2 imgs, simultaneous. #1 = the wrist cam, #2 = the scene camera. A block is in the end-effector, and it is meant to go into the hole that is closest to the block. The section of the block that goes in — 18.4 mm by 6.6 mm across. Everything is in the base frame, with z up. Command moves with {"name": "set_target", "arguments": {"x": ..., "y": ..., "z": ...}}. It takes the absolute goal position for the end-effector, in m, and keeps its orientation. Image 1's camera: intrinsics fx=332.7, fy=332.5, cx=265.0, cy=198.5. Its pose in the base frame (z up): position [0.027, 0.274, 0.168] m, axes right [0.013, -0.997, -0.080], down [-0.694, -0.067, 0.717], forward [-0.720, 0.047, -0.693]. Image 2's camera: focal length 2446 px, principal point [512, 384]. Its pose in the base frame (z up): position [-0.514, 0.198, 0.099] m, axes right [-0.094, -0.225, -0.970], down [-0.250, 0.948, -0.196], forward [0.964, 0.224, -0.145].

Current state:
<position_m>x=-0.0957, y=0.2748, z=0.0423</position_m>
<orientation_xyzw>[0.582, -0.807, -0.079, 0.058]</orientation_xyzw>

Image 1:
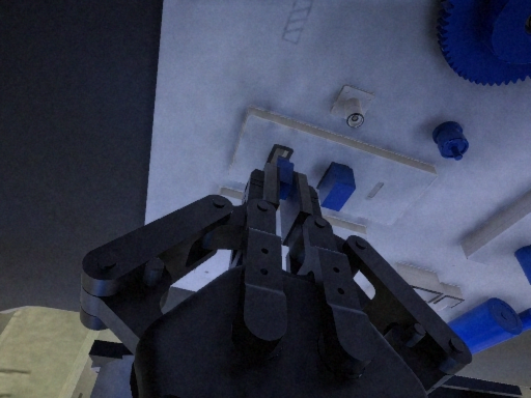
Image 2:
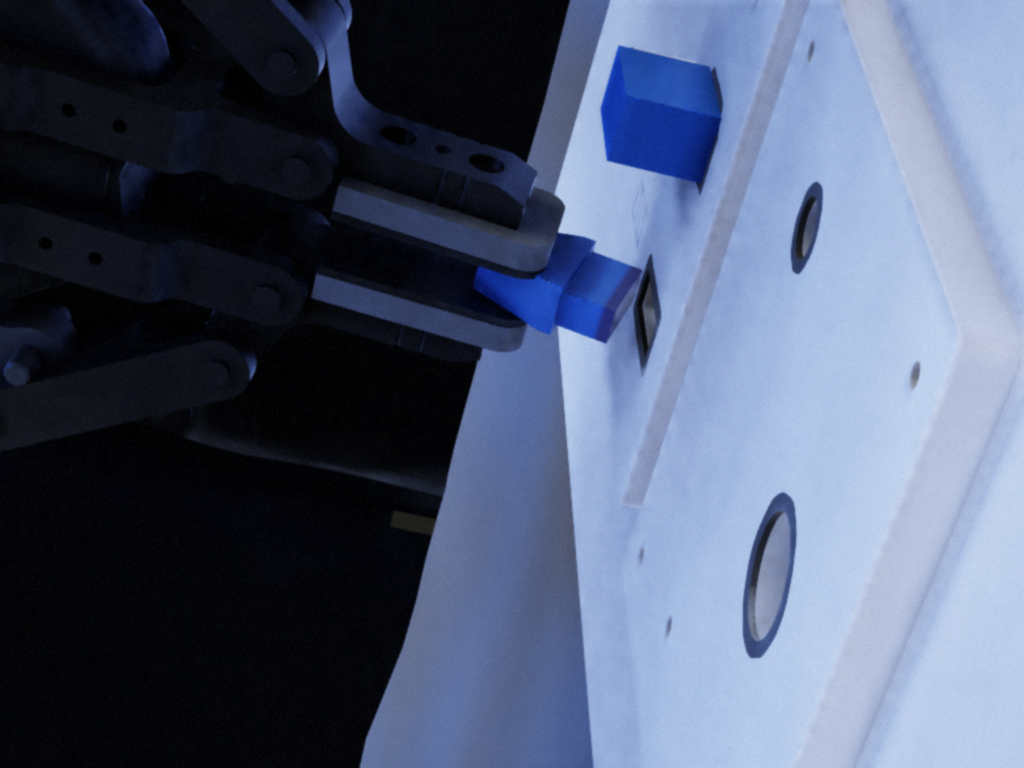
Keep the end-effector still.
{"name": "set_target", "arguments": {"x": -0.0957, "y": 0.2748, "z": 0.0423}}
